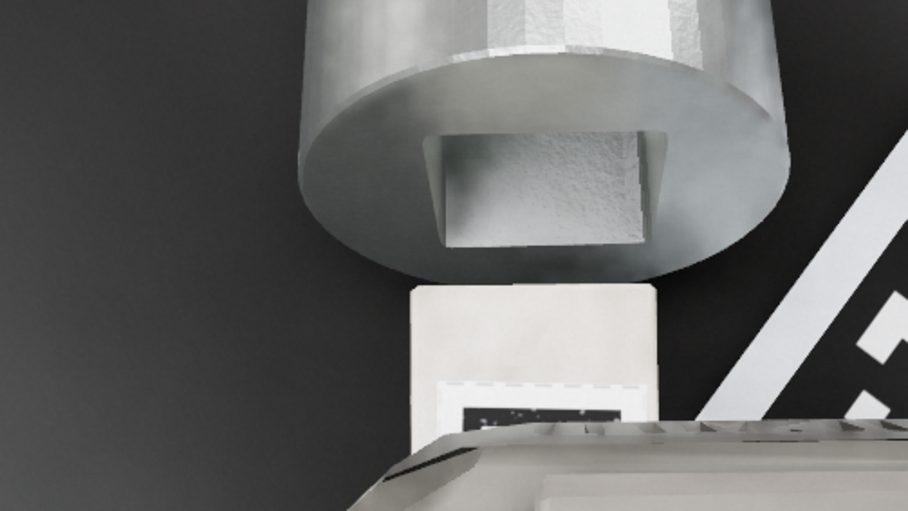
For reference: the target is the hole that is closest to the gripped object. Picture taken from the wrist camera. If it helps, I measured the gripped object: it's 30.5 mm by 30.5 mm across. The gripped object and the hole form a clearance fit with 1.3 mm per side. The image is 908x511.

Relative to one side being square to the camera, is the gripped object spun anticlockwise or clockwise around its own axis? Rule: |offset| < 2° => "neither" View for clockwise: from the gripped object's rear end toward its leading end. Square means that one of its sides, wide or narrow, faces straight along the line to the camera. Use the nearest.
neither
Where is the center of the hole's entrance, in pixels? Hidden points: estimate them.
[546, 193]
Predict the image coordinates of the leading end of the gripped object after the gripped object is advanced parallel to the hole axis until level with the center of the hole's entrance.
[530, 172]
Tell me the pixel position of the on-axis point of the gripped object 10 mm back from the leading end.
[534, 368]
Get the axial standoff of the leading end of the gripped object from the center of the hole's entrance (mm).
18.7
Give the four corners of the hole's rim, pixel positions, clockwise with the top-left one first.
[420, 135], [670, 130], [651, 242], [441, 247]
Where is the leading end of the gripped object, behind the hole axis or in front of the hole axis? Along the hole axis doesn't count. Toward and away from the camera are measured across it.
In front
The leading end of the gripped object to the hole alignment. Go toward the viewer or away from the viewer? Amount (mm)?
6.3 mm away
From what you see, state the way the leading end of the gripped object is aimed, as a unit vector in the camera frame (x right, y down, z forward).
[-0.01, -1.00, 0.06]
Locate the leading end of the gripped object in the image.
[533, 293]
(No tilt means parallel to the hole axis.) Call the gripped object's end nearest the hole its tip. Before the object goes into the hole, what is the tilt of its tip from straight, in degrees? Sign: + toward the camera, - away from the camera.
+20°
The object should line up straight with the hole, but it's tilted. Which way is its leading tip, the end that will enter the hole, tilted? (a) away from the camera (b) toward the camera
b
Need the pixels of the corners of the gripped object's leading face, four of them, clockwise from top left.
[410, 285], [656, 283], [634, 300], [429, 303]
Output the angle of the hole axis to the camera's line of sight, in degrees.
61
